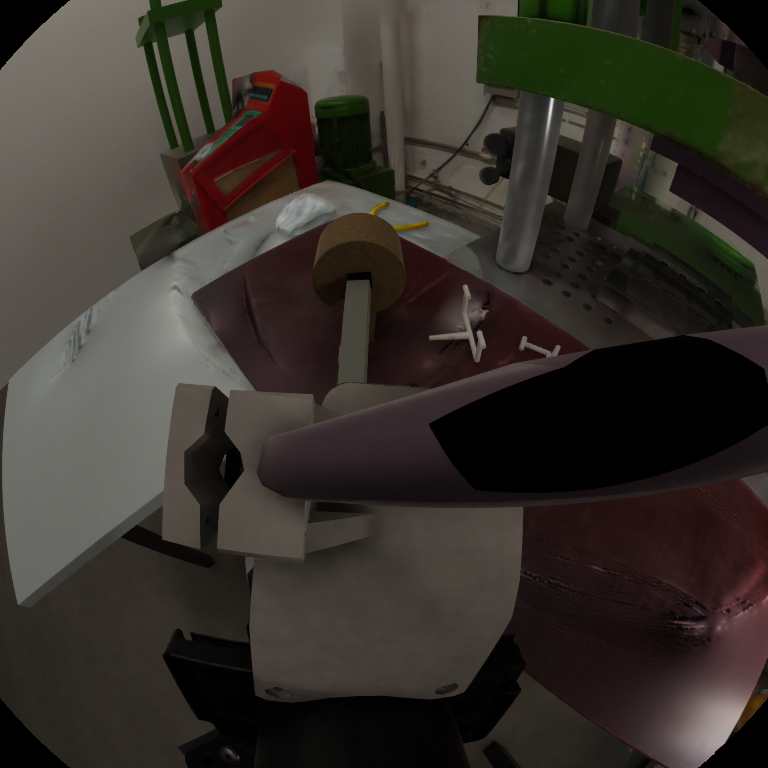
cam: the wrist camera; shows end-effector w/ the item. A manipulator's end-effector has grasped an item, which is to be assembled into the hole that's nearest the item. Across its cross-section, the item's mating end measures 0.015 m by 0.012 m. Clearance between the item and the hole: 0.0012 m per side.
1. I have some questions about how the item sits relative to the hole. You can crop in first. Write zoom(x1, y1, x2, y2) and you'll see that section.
zoom(320, 270, 420, 370)
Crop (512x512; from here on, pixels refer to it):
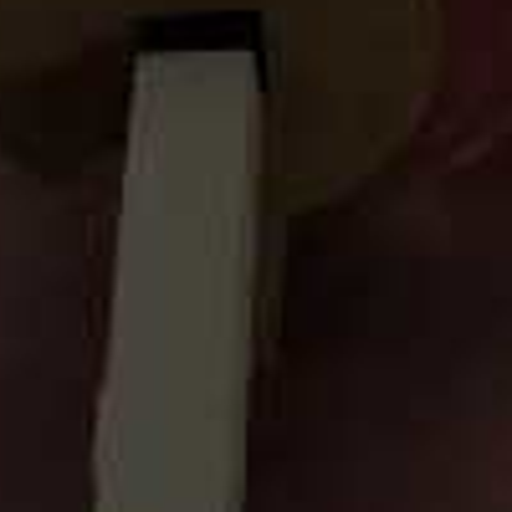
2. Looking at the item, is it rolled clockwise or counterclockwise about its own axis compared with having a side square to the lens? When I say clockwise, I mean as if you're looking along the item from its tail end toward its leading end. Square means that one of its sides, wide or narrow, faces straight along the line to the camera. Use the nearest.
Counterclockwise
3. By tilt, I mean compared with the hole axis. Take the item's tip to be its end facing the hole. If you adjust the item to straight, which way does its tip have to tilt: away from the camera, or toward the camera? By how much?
Away from the camera, 14 degrees
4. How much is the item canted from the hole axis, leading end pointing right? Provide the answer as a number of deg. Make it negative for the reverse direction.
3
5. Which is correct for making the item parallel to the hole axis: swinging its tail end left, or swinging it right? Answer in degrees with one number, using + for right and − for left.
3
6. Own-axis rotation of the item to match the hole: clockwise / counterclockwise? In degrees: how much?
Clockwise, 2 degrees
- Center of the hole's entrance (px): (199, 56)
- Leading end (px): (200, 78)
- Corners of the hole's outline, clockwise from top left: (127, 17), (261, 7), (268, 94), (139, 103)
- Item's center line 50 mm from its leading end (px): (175, 419)
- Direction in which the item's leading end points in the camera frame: [0.02, -0.93, 0.38]
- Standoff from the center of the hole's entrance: 5.3 mm
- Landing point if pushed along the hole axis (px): (200, 55)
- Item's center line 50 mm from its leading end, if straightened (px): (197, 354)
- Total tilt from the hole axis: 15 degrees
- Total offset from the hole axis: 0.3 mm
